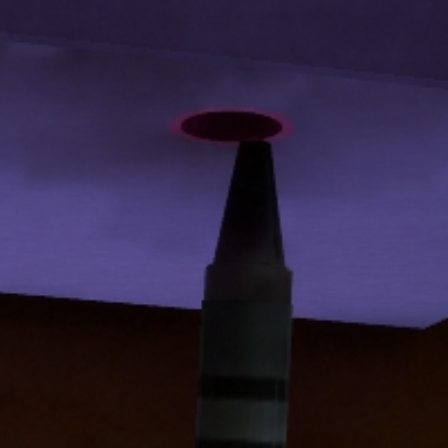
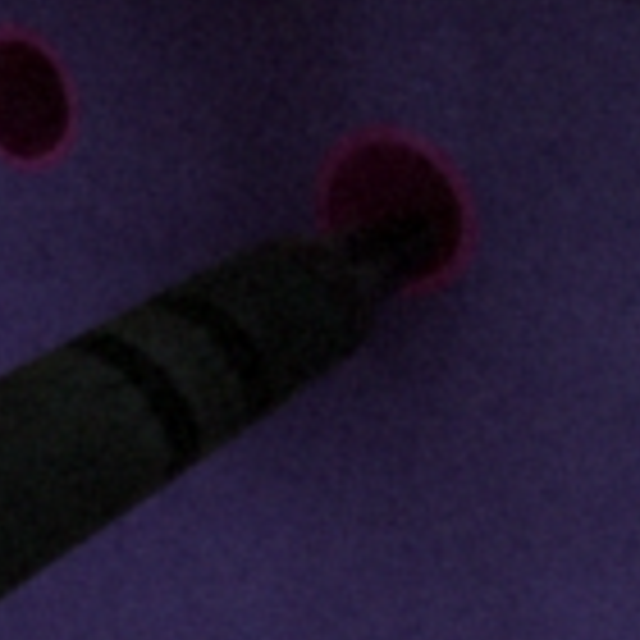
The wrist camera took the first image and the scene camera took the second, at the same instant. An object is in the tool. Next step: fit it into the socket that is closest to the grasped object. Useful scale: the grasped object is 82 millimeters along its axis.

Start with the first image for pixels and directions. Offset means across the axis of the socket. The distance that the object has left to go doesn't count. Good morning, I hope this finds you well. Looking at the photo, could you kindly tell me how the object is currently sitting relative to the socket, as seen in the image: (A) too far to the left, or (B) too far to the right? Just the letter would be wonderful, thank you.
B
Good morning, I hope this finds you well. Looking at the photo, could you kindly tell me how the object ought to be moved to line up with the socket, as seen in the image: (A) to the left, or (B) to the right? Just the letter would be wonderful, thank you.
A
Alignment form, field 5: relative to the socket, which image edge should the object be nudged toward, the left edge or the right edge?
Left edge
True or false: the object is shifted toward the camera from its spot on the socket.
False
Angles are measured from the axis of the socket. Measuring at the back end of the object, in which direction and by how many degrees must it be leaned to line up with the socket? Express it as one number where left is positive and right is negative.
-2°
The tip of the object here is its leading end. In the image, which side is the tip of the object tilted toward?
Right
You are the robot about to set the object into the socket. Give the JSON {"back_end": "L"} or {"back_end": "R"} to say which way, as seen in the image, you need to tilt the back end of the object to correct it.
{"back_end": "R"}
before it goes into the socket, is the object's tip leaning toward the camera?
yes
